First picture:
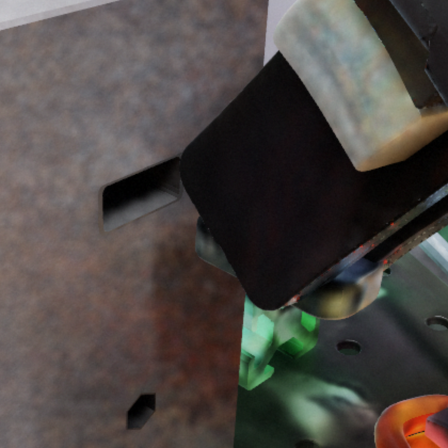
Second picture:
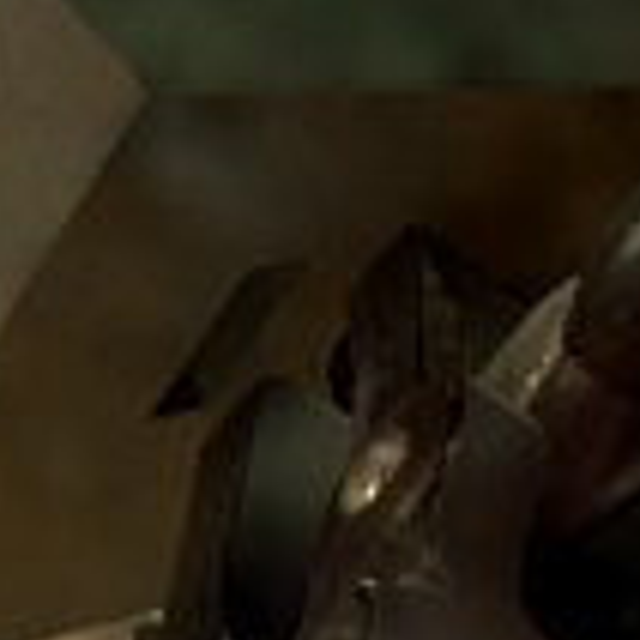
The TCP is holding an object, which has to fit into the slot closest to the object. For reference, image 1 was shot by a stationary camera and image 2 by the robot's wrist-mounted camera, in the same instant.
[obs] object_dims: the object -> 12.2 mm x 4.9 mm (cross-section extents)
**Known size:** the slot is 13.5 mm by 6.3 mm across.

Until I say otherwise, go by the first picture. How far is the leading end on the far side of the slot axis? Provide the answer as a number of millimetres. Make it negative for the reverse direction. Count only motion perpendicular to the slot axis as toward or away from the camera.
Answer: 8.9
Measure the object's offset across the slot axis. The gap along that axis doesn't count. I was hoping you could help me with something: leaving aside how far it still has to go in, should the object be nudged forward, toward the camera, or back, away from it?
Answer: forward
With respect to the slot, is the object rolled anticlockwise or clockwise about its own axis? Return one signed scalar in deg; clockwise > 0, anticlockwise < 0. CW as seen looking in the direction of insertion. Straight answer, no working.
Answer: 3
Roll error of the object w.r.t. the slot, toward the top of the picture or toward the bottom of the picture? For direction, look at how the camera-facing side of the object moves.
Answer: Up
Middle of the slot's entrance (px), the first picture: (142, 193)
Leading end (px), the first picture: (214, 220)
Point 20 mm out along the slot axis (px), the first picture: (266, 254)
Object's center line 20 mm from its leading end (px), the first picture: (338, 280)
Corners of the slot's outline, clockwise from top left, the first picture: (102, 188), (180, 155), (179, 198), (103, 233)
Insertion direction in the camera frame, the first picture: [-0.78, -0.41, 0.48]
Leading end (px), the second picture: (374, 311)
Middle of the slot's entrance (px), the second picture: (226, 342)
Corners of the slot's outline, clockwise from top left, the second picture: (247, 273), (304, 267), (206, 407), (148, 417)
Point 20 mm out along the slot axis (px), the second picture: (409, 554)
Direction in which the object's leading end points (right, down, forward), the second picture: [-0.61, -0.69, 0.40]
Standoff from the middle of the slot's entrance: 5.5 mm
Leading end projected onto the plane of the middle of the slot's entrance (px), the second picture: (324, 256)
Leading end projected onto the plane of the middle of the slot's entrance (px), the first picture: (183, 205)
